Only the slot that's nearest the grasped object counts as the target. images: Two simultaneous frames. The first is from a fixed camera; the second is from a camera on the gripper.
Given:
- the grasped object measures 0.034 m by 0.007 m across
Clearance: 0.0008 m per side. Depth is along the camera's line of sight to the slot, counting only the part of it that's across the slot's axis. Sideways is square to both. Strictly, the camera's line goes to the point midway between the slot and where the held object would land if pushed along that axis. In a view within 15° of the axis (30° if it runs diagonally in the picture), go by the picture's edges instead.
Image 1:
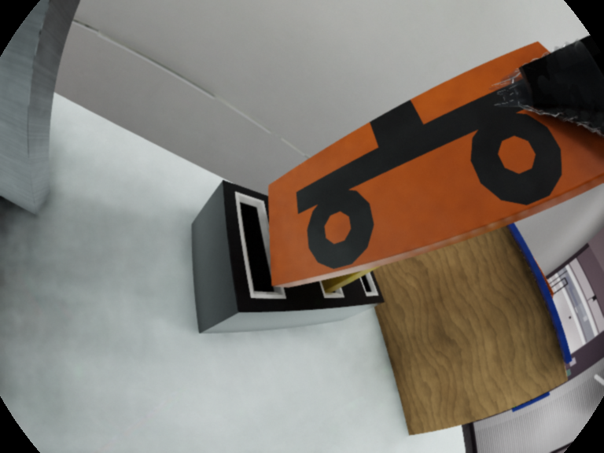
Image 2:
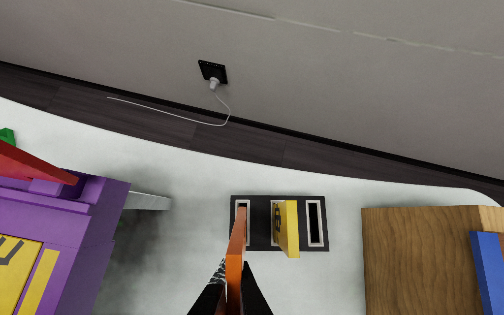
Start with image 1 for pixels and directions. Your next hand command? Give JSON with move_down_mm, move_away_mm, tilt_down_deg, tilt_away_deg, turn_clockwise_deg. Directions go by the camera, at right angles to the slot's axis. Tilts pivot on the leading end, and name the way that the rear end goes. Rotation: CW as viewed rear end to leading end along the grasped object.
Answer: {"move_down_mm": -2.2, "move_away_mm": 1.4, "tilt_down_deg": -11, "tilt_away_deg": 9, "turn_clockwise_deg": 0}
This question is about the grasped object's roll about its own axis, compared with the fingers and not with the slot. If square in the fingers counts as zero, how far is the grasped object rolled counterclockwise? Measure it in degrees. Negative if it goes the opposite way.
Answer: -1
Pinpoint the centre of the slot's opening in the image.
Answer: (257, 241)
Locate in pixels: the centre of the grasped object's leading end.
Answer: (277, 233)
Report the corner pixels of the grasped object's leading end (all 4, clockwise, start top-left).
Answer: (267, 184), (282, 191), (288, 287), (270, 286)
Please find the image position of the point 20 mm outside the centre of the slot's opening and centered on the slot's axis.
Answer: (295, 208)
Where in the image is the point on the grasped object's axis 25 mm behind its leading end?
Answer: (341, 204)
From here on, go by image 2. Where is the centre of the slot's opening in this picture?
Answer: (242, 222)
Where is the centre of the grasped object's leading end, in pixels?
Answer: (242, 225)
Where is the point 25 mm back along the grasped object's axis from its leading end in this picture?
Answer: (240, 236)
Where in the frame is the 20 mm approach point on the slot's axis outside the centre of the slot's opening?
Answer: (241, 223)
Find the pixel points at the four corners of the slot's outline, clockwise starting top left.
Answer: (237, 201), (248, 201), (247, 243), (236, 243)
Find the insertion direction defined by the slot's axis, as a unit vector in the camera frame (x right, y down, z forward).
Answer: [0.00, 0.27, 0.96]
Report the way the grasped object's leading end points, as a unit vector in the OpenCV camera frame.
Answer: [-0.01, 0.03, 1.00]
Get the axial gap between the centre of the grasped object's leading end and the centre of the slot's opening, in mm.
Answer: 10
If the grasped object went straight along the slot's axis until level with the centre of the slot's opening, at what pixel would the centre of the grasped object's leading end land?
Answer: (242, 225)
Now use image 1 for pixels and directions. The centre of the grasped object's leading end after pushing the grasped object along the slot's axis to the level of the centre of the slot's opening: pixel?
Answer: (260, 248)
